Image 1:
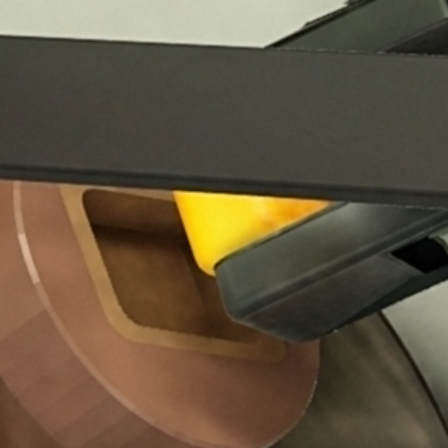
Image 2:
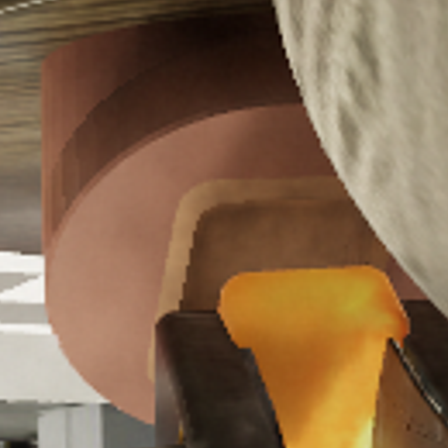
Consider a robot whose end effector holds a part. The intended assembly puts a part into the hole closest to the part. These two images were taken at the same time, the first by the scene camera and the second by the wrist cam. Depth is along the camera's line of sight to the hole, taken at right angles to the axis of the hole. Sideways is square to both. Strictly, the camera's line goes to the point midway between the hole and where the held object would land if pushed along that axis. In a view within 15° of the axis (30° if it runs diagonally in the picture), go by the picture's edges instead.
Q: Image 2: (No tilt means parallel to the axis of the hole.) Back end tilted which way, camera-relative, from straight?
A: Toward the camera.
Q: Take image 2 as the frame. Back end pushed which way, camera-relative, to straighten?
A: Away from the camera.
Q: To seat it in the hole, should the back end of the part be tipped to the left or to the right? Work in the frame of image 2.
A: left
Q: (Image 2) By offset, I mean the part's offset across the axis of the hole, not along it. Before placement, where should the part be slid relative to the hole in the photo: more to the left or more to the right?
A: It should be slid more to the left.
